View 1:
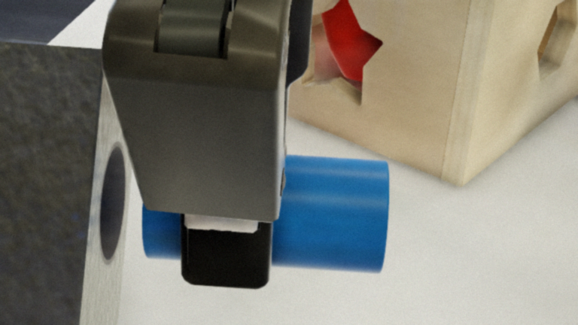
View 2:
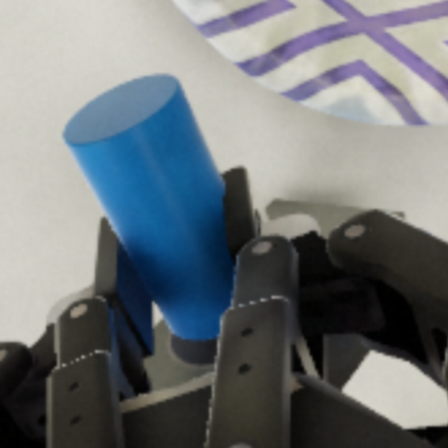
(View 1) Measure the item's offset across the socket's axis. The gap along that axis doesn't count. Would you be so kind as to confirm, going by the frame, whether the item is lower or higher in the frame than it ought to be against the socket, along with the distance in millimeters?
Higher, 1 mm
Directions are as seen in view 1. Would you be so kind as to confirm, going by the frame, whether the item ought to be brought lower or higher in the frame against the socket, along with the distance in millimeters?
Lower, 1 mm
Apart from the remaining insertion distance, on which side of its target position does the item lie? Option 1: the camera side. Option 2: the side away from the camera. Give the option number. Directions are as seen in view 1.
1
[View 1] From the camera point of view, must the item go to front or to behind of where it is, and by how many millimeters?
To behind, 5 mm
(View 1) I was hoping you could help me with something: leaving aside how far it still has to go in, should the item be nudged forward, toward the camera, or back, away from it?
back
